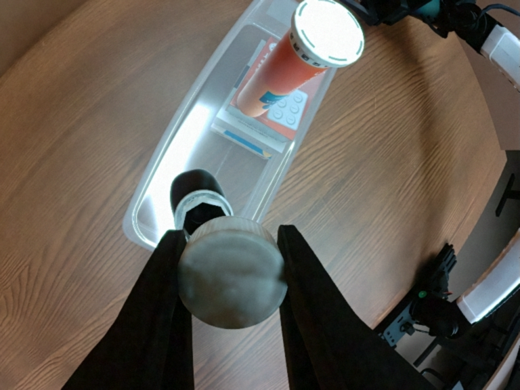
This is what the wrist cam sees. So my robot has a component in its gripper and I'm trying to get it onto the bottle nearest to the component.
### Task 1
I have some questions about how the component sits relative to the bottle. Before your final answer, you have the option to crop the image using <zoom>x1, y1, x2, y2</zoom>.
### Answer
<zoom>120, 130, 300, 310</zoom>
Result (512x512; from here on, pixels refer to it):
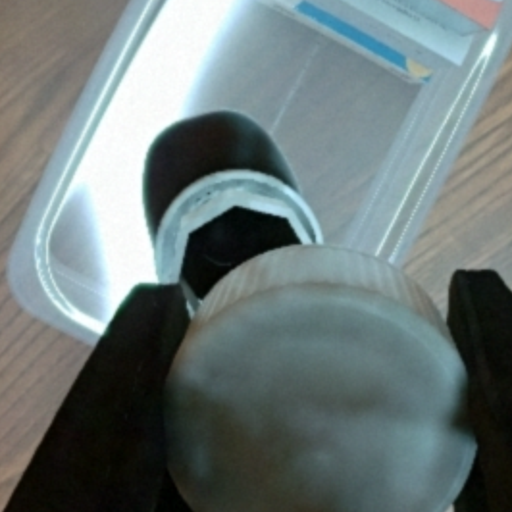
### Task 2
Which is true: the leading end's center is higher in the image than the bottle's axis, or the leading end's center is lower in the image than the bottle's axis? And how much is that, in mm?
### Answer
lower, 3.8 mm
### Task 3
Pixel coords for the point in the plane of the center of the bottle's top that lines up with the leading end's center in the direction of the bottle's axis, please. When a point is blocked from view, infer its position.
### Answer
(277,296)
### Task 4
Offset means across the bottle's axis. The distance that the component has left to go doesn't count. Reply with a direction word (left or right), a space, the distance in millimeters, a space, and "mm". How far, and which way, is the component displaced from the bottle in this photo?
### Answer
right 4.9 mm
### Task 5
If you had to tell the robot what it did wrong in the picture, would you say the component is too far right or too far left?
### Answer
I'd say it's too far right.
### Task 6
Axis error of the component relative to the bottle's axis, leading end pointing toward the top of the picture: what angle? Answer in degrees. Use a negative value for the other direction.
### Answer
1
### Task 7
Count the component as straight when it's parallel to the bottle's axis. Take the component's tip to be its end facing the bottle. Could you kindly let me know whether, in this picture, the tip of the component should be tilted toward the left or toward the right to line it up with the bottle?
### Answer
The tip should be tilted toward the left.
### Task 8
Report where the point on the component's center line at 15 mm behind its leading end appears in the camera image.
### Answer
(318,439)
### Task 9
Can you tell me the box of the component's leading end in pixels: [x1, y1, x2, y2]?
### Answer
[182, 242, 455, 494]
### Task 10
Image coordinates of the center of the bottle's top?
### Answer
(245,273)
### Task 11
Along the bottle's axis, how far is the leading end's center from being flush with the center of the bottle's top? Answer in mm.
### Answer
Can't tell exactly when looking along the axis: roughly 35 to 47 mm. A look from the side would settle it.
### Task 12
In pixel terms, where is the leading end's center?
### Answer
(318,377)
